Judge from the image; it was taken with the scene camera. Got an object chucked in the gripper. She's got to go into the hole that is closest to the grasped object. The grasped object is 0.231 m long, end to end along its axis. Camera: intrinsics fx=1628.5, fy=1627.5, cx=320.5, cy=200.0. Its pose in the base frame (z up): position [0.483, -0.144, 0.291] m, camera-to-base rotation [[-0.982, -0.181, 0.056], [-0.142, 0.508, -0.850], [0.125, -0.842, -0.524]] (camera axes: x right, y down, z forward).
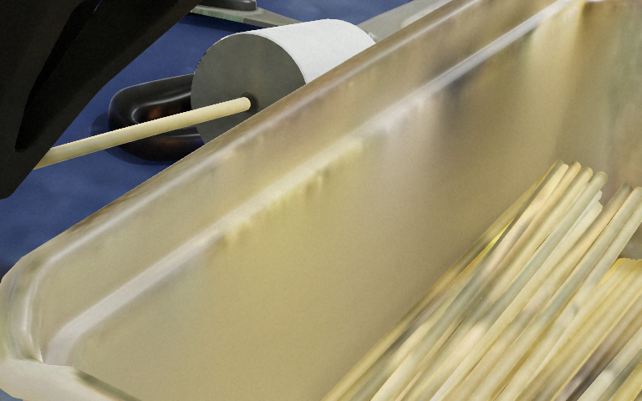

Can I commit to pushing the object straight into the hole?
Yes. It's lined up and straight, so guide it straight in.

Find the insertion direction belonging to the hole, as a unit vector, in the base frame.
[-0.40, -0.88, -0.25]

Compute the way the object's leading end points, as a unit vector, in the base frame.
[-0.41, -0.89, -0.21]
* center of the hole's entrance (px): [249, 103]
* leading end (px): [244, 103]
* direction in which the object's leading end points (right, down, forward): [0.50, -0.20, 0.84]
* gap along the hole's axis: 2.6 mm
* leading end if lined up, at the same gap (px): [244, 104]
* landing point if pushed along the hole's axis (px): [249, 102]
